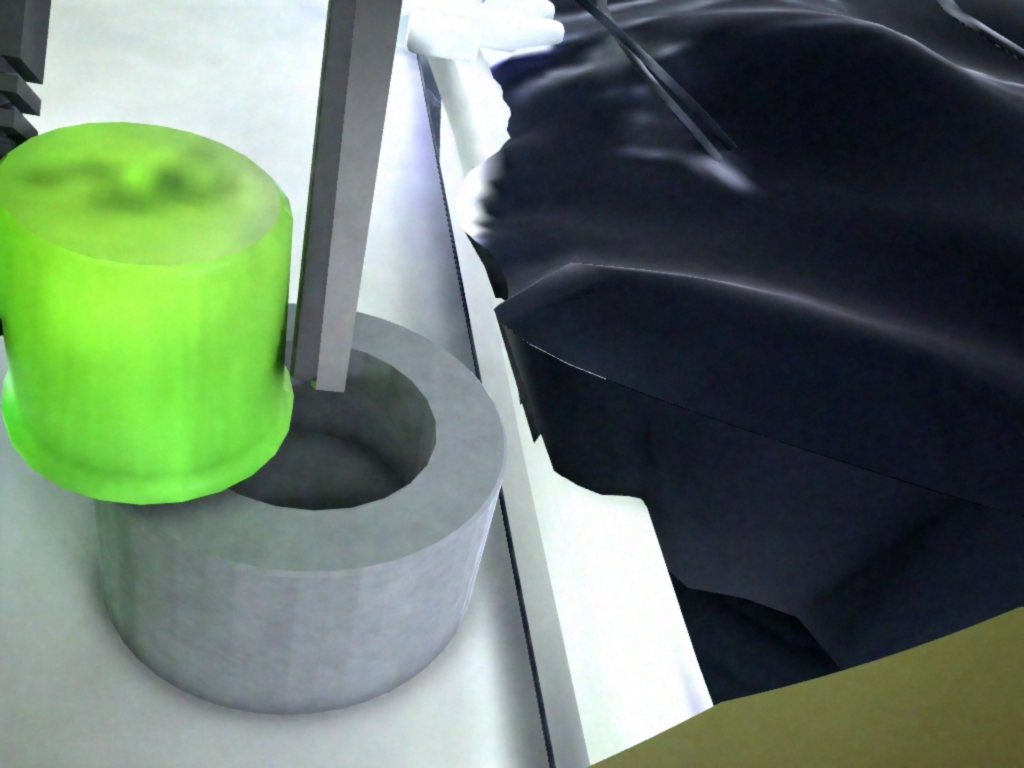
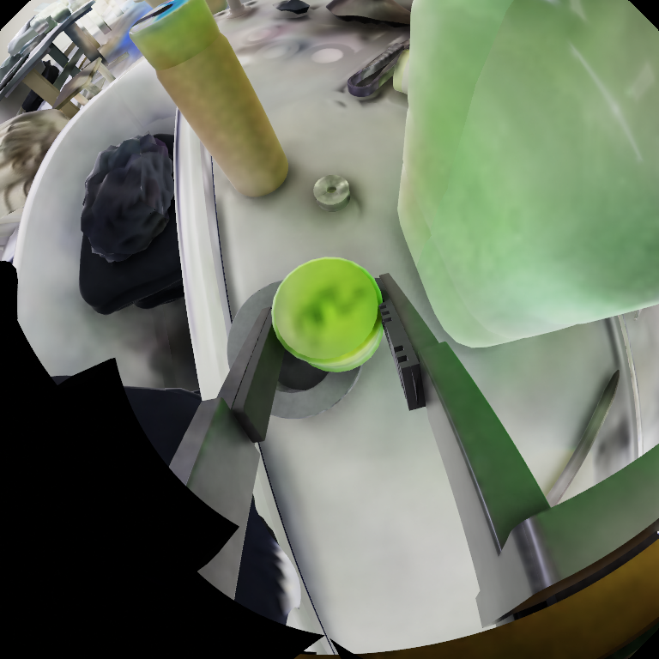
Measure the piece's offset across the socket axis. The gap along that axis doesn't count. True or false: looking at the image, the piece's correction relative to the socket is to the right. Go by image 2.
False

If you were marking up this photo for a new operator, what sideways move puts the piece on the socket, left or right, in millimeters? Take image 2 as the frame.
Left, 19.6 mm

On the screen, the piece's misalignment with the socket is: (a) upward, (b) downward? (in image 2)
(a) upward

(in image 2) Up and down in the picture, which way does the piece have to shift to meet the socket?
Down

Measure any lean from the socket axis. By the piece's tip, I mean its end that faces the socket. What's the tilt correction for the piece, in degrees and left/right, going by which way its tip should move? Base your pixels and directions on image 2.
3° left

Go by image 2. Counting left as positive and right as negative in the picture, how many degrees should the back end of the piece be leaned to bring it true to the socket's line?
-3°

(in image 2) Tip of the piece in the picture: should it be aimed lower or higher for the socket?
higher

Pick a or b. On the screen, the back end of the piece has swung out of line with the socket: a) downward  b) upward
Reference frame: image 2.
b
